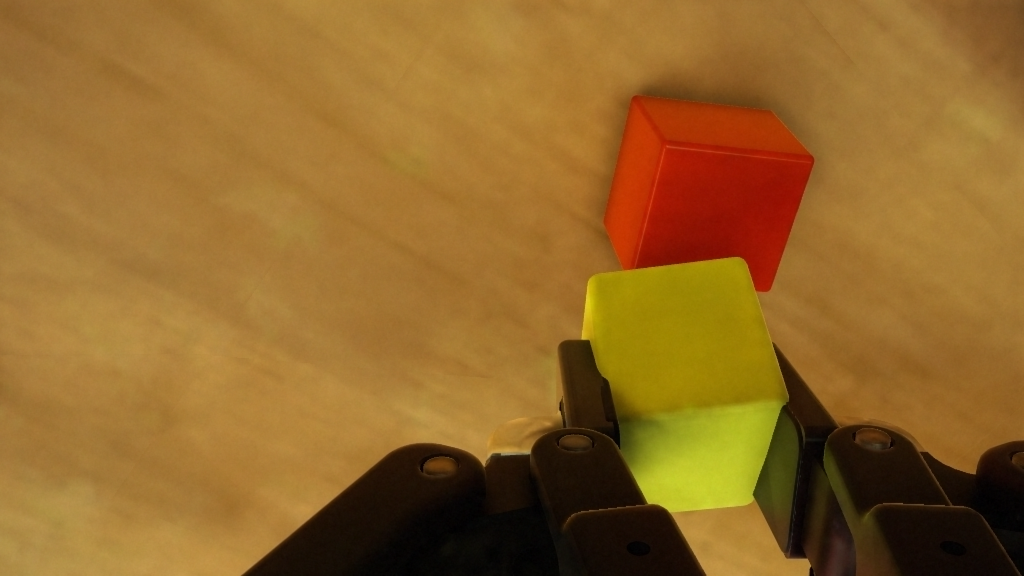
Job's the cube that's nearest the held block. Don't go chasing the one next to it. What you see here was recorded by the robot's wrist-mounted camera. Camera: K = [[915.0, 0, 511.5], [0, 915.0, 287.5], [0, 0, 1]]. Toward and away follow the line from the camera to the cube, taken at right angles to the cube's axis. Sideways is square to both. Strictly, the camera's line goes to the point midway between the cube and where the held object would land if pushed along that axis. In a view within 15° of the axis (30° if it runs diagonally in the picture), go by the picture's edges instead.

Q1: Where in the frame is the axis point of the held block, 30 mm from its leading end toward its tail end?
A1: [681, 445]

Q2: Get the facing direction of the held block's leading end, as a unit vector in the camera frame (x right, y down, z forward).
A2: [-0.02, -0.69, 0.73]

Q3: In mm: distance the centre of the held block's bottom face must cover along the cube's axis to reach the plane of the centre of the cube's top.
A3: 21 mm

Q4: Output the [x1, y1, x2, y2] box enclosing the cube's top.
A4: [627, 142, 818, 295]

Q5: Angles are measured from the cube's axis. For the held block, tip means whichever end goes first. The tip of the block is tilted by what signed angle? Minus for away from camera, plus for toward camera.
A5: +8°

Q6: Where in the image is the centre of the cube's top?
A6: [720, 223]

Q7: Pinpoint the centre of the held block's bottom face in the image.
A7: [656, 318]

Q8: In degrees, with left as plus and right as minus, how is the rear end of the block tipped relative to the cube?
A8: +10°

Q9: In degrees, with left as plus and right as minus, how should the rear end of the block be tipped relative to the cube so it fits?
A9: -10°

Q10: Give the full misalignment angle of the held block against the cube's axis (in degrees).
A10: 13°

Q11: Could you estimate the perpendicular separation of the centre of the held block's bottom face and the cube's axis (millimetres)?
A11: 20 mm
